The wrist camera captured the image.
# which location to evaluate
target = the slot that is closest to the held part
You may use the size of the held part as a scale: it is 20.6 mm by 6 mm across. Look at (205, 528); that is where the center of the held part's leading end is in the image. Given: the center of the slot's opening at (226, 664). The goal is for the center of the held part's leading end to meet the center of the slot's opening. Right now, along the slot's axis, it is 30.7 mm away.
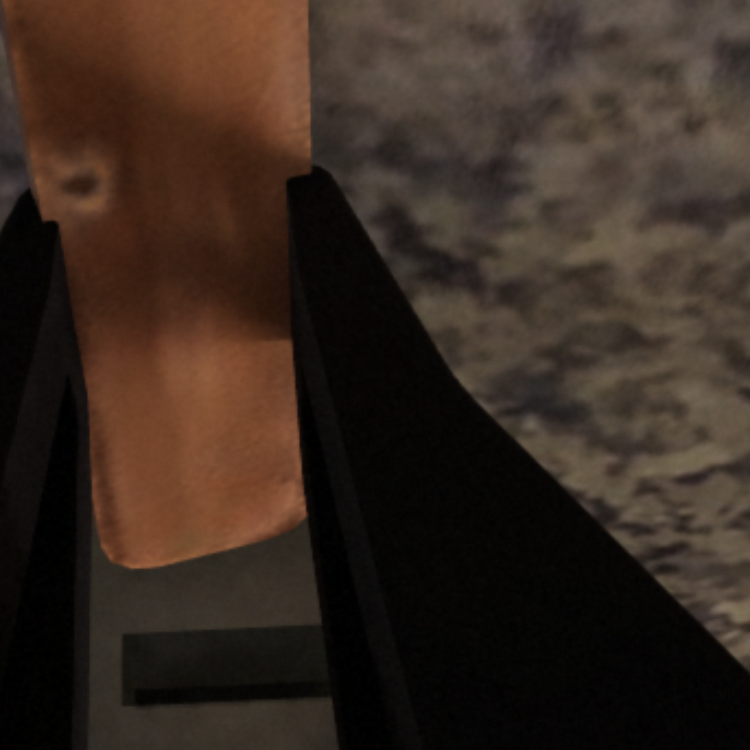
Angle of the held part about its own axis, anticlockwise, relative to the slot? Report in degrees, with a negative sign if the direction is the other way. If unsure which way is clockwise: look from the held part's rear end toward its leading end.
+14

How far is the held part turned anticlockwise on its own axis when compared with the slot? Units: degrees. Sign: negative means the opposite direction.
+14

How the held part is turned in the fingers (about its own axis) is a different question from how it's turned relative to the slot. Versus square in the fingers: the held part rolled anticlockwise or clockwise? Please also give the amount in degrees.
13 degrees anticlockwise

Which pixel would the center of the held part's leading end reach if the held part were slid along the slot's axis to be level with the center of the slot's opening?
(224, 668)

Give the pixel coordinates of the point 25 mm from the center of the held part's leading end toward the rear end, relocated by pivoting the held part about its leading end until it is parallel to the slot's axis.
(185, 376)

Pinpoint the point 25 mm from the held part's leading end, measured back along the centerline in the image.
(186, 346)

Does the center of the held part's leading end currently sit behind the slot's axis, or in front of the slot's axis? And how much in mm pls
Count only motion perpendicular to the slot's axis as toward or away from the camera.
0 mm

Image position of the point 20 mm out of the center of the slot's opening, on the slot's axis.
(215, 577)

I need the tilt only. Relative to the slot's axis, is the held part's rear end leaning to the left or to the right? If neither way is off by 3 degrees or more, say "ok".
ok

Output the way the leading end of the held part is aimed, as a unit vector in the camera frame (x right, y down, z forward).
[0.10, 0.67, 0.73]

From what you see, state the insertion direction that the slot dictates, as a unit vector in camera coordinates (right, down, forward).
[0.10, 0.57, 0.81]

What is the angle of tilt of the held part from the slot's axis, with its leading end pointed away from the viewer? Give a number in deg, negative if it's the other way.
-7

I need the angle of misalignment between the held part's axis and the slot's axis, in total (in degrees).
7
